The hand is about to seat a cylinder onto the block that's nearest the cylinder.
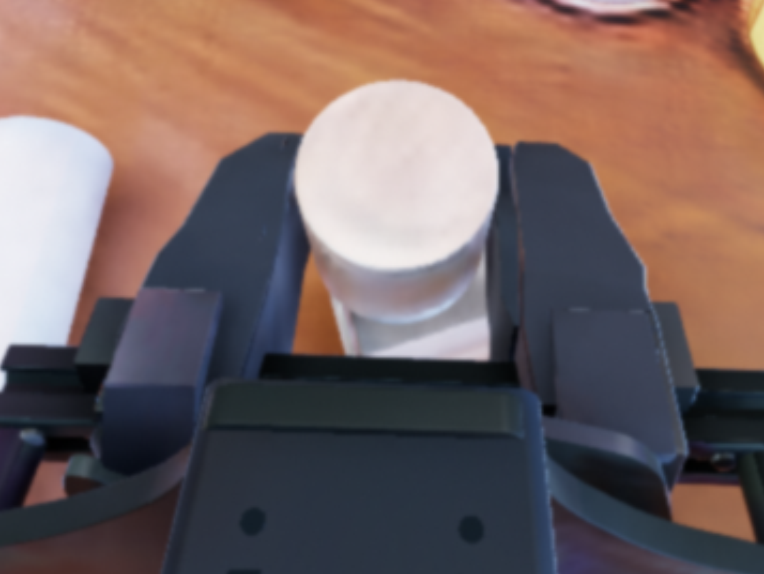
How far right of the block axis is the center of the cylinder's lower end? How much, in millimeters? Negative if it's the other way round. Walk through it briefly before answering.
Lower end at [398, 236], block at [422, 253]
Gap along the axis ≈ 7.3 mm
Pushed straight on, it lands at [398, 256]
Its miss has a component of 24.3 px left
Scale that way ≈ 5.48 px/mm
Offset = 24.3 / 5.48 = 4.4 mm
Answer: -4.4

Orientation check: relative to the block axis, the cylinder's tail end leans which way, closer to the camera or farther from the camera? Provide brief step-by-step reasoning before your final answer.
If it were straight, the cylinder would be seen about 28° from end-on
It's seen about 19° from end-on
Its tail end leans 28 - 19 = 9° closer to the camera, so its lower end points farther from the camera
Answer: closer

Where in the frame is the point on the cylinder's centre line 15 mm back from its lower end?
[397, 204]

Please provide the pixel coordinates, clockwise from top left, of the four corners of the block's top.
[319, 208], [473, 164], [534, 303], [361, 359]

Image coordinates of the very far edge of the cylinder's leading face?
[400, 157]
